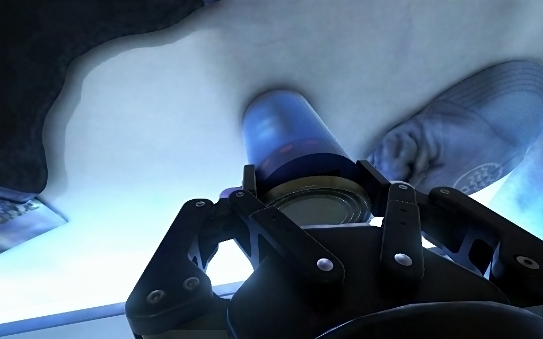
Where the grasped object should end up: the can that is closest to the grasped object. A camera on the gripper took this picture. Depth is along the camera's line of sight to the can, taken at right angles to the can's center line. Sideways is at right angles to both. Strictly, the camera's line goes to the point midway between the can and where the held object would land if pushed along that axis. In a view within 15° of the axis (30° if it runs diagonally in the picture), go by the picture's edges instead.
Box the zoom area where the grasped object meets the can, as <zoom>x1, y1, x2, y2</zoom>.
<zoom>230, 70, 420, 260</zoom>
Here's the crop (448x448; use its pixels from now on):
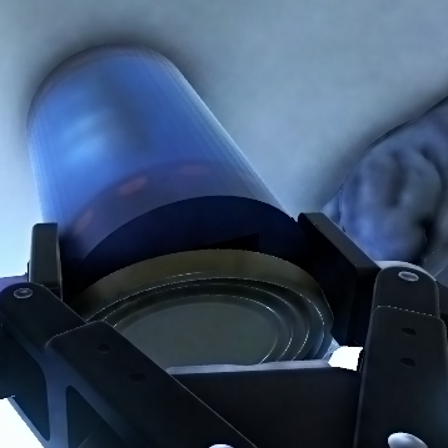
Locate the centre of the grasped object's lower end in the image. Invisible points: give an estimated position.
(187, 338)
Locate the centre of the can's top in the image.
(189, 304)
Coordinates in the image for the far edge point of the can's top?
(218, 374)
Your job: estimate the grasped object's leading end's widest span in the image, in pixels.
278
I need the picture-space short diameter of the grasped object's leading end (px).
148
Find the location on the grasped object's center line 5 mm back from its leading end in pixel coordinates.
(190, 354)
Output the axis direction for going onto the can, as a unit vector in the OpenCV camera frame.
[-0.18, -0.61, 0.77]
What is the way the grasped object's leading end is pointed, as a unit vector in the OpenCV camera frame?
[-0.07, -0.73, 0.68]
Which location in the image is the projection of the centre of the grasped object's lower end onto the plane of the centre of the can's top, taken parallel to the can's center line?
(179, 317)
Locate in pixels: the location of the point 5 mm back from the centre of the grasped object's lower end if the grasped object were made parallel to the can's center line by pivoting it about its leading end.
(193, 352)
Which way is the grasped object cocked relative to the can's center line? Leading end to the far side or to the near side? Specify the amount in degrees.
6° to the near side
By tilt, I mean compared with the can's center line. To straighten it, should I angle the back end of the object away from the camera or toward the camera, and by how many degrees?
Toward the camera, 6 degrees
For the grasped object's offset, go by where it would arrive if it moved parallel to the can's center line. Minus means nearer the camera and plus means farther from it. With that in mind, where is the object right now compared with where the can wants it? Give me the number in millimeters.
+3.6 mm
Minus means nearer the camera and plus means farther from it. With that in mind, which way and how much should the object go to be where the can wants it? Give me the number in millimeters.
-3.6 mm
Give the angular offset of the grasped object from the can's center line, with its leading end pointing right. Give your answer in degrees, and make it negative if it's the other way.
9
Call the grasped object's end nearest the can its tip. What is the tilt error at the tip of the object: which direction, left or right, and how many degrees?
Right, 9°
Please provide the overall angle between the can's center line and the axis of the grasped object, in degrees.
11
